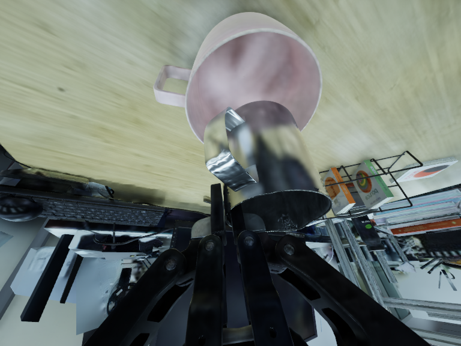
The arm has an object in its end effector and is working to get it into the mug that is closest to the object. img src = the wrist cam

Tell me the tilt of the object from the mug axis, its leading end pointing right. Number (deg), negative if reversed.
-1
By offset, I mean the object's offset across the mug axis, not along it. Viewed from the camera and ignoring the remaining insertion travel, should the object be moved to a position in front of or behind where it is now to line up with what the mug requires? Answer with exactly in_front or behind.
in_front
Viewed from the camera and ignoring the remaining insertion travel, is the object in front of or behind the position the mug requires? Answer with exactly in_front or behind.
behind
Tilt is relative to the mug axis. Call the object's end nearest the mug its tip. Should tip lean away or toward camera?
toward
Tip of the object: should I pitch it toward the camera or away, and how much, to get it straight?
Toward, 5°
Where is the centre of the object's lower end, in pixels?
[255, 137]
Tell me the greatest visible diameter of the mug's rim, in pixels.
139
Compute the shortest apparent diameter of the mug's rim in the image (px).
116
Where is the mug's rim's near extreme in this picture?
[234, 37]
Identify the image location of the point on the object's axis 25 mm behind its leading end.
[260, 154]
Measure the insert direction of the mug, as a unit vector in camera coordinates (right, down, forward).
[-0.05, -0.84, 0.55]
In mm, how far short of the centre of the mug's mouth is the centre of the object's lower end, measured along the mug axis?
12 mm
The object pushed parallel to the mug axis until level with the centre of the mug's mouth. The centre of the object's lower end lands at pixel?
[254, 129]
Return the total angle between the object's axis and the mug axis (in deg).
5
